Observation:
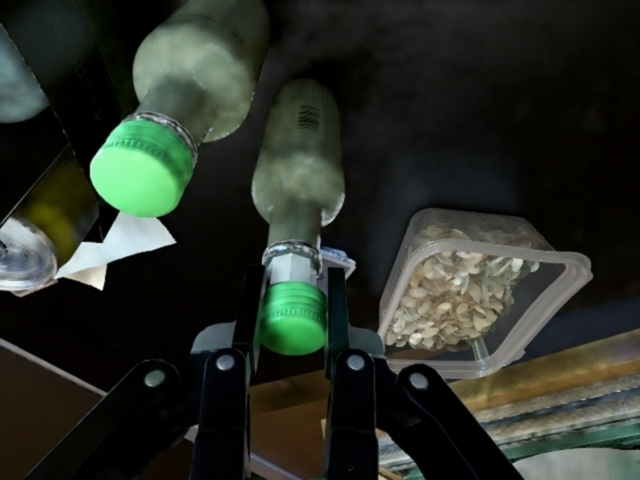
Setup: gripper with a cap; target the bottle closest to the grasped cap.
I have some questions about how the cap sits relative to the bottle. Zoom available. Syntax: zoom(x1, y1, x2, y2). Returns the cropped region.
zoom(240, 260, 360, 380)
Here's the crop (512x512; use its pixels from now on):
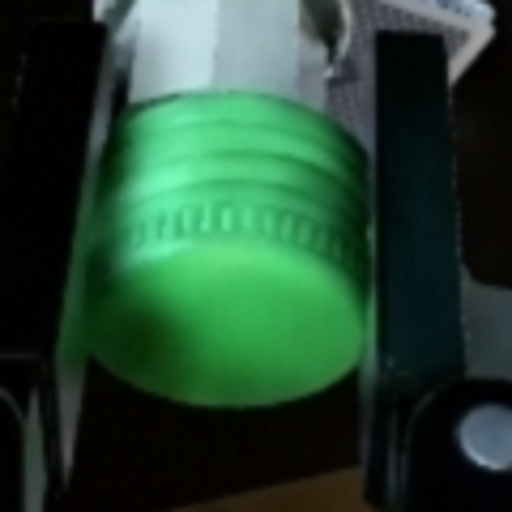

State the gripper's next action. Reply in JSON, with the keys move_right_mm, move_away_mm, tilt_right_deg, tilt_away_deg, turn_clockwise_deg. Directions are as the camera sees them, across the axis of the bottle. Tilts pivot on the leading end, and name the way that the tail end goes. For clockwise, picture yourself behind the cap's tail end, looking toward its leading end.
{"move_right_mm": -2.4, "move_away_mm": -0.1, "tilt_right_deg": -1, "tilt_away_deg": 0, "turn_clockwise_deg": 0}
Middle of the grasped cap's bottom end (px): (236, 171)
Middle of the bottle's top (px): (210, 159)
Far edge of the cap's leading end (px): (228, 253)
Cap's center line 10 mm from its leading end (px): (231, 264)
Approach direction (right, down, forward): [0.01, -0.69, 0.72]
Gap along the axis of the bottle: 1.1 mm
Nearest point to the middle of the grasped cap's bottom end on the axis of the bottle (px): (209, 169)
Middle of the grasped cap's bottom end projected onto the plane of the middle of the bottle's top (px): (236, 162)
